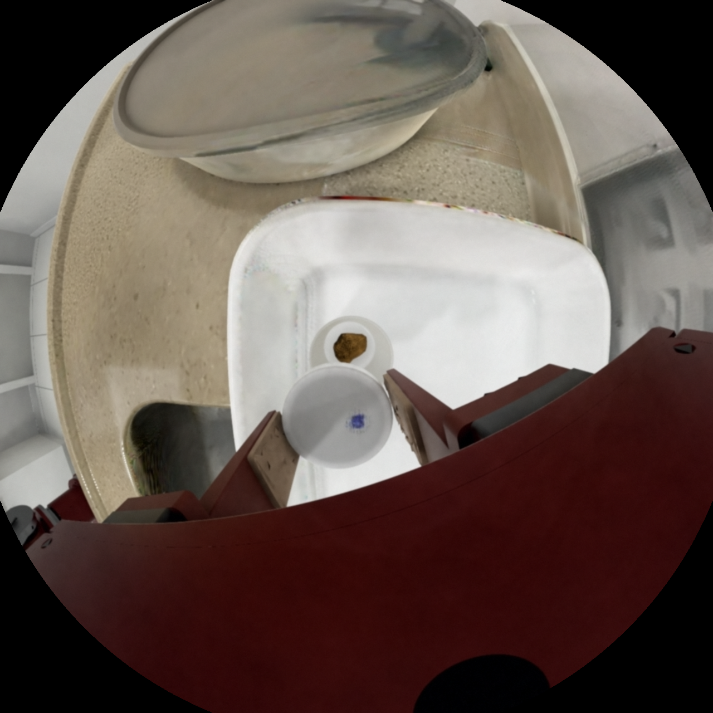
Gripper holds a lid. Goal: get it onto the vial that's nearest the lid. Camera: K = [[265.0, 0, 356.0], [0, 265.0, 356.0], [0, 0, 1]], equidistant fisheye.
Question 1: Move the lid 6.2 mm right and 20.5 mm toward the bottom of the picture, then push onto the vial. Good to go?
No. That move goes the wrong way. Move the lid 6.2 mm right and 20.5 mm toward the top of the picture. Then guide it straight on.
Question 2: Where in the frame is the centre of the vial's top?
(351, 358)
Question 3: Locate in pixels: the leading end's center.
(337, 414)
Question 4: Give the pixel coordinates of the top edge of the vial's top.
(351, 315)
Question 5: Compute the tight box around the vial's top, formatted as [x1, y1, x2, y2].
[309, 315, 394, 399]
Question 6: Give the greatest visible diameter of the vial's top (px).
86
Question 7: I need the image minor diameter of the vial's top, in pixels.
83
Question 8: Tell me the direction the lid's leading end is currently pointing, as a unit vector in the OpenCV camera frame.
[-0.05, -0.13, 0.99]
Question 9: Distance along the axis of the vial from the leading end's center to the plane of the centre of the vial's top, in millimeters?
Hard to tell when looking along the axis: about 9 to 22 mm. A side view would settle it.
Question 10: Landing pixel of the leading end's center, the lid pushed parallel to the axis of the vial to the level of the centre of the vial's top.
(338, 401)
